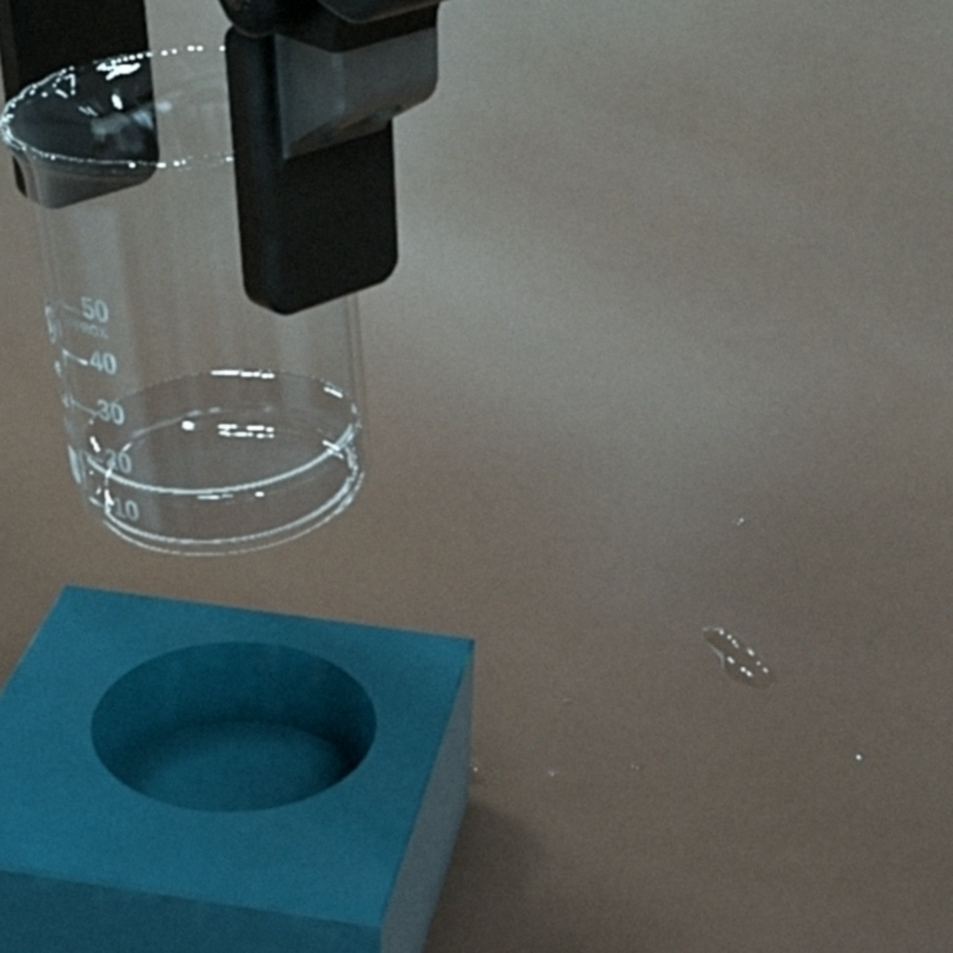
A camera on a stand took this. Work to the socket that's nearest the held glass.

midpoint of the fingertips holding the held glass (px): (204, 258)
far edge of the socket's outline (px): (232, 641)
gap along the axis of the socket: 41 mm
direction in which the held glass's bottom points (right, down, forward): [0.07, 0.86, 0.50]
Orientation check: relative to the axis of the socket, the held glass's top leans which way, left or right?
left
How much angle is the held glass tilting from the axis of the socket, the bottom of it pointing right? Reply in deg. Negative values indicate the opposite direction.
5
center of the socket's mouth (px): (234, 722)
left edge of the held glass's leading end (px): (91, 510)
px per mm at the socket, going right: 6.4
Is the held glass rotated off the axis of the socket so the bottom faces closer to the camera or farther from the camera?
closer
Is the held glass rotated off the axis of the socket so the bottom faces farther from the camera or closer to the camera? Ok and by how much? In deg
closer, 3°
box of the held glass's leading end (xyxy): [91, 434, 364, 565]
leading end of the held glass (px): (228, 496)
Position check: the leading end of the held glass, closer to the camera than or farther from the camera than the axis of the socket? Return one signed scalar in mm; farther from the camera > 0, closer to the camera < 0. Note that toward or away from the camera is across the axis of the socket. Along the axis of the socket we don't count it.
0
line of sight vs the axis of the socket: 53°
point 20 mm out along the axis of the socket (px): (231, 616)
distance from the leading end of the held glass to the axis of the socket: 0 mm
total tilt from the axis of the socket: 6°
